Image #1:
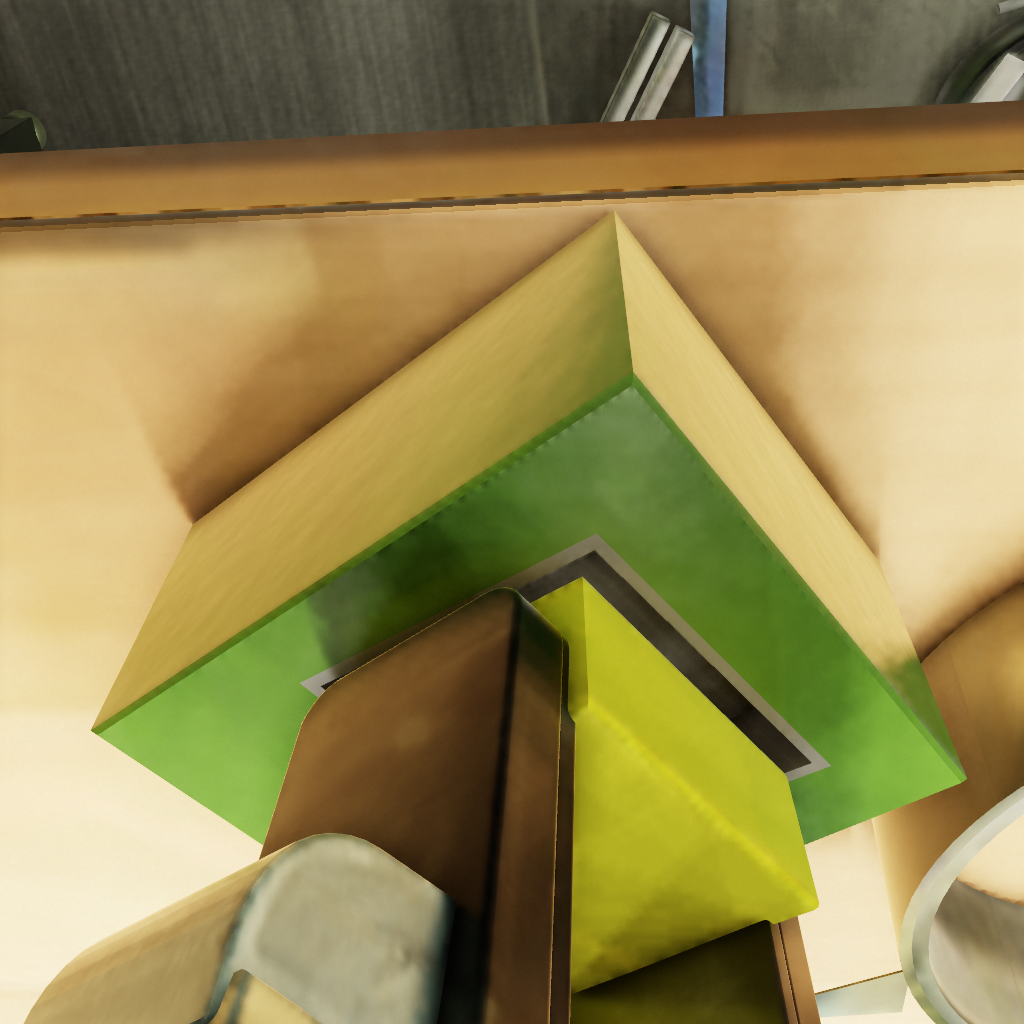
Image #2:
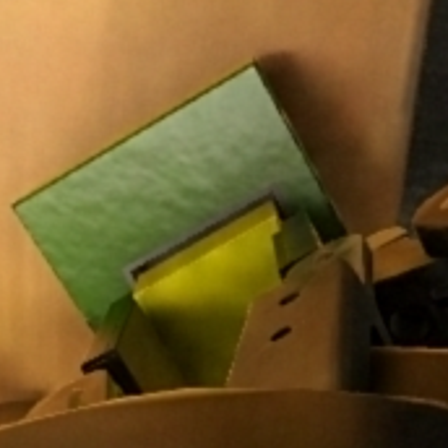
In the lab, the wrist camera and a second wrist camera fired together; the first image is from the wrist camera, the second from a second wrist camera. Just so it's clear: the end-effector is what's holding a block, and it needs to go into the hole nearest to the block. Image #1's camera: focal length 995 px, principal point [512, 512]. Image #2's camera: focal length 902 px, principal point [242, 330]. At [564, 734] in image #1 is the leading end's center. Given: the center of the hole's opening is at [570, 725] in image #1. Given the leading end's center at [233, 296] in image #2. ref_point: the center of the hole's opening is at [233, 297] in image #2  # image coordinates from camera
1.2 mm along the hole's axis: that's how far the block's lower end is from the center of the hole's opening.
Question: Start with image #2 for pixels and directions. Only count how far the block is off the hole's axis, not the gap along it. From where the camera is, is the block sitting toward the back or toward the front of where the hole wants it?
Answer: front

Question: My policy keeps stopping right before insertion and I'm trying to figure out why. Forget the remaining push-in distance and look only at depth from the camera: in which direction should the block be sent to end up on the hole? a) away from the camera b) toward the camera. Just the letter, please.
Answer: a
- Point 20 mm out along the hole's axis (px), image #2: [231, 330]
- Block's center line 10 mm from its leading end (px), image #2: [234, 312]
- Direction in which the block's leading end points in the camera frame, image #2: [-0.02, -0.34, 0.94]
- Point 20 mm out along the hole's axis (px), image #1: [572, 932]
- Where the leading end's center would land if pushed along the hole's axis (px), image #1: [563, 724]
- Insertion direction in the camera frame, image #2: [0.01, -0.32, 0.95]
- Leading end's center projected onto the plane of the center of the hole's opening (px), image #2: [234, 294]

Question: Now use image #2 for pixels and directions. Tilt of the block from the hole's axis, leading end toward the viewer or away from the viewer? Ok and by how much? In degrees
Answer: 0.9° toward
